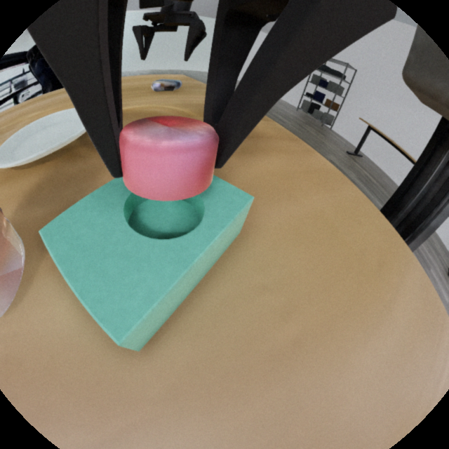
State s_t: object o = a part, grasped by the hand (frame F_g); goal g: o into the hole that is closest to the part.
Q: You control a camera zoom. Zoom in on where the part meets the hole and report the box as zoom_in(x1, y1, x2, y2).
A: zoom_in(50, 80, 250, 280)
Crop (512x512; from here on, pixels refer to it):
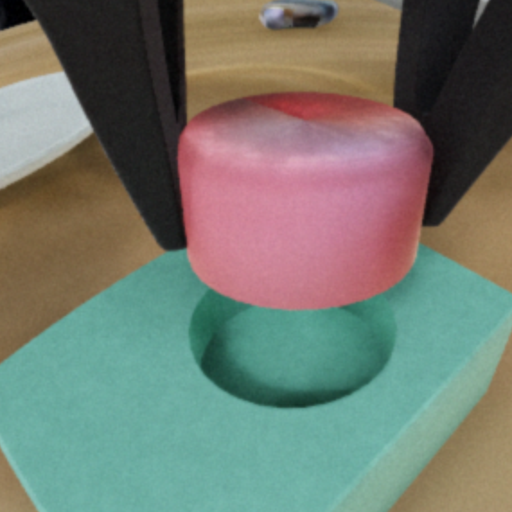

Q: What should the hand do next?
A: Tilt the part's top 4° closer to the camera, pivoting on its lower end. Shift the part 1.6 mm left. Then guide it straight in.
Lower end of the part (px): (301, 237)
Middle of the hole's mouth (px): (291, 321)
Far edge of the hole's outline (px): (291, 257)
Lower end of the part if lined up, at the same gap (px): (289, 239)
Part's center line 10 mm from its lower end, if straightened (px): (303, 173)
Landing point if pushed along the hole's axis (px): (301, 319)
